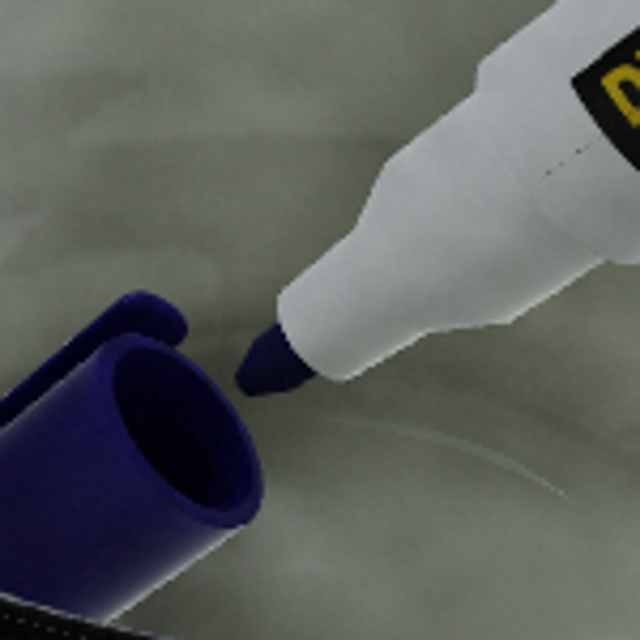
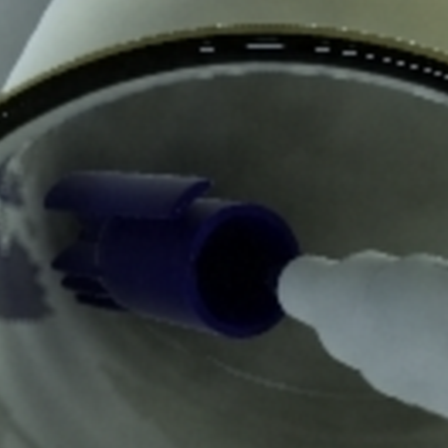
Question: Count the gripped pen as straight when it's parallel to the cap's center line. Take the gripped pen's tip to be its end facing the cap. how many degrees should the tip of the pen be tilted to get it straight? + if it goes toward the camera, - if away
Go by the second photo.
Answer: -2°
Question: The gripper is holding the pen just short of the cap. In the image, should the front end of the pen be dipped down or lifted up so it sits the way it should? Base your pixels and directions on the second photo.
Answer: down
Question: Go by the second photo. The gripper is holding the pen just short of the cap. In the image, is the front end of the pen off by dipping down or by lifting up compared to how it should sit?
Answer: up
